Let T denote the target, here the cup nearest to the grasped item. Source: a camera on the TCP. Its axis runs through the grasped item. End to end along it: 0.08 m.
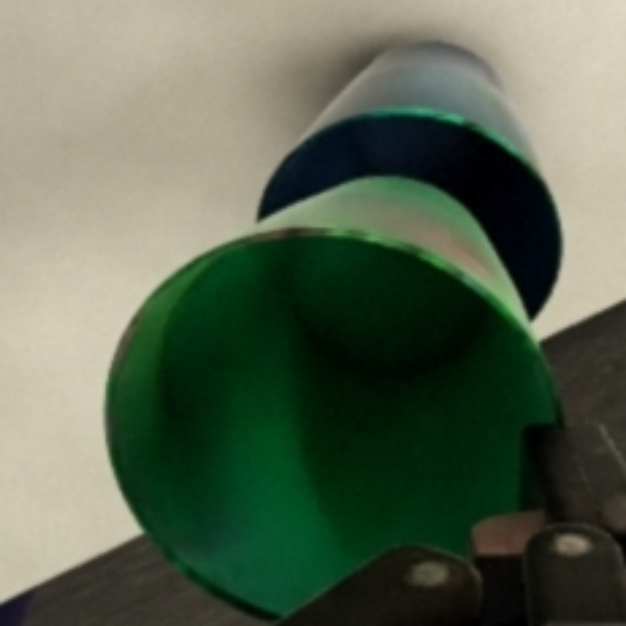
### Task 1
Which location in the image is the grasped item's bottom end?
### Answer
(387, 281)
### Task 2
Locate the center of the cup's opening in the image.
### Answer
(405, 251)
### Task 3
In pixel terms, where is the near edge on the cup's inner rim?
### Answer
(428, 116)
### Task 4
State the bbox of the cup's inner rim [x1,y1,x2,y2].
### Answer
[260, 115, 558, 367]
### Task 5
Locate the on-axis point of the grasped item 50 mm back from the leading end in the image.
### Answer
(357, 373)
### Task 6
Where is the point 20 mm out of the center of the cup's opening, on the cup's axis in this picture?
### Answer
(399, 296)
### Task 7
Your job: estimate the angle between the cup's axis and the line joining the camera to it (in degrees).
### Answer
32.9°
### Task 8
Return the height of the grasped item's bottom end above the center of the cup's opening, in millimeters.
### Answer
20.9 mm
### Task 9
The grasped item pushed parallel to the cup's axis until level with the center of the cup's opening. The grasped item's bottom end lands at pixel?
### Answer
(395, 235)
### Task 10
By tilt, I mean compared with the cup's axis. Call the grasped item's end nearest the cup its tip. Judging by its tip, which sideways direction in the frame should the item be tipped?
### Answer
Left
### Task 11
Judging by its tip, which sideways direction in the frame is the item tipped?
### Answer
Right
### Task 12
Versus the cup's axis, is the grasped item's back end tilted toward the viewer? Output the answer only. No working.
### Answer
yes
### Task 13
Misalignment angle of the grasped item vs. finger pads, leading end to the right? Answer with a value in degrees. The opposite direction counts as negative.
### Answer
8.4
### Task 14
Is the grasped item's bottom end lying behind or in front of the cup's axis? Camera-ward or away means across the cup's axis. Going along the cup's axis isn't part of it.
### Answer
in front
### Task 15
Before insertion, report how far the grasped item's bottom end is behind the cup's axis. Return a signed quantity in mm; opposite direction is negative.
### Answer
-4.4
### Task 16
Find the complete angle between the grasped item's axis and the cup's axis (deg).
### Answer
12.9°
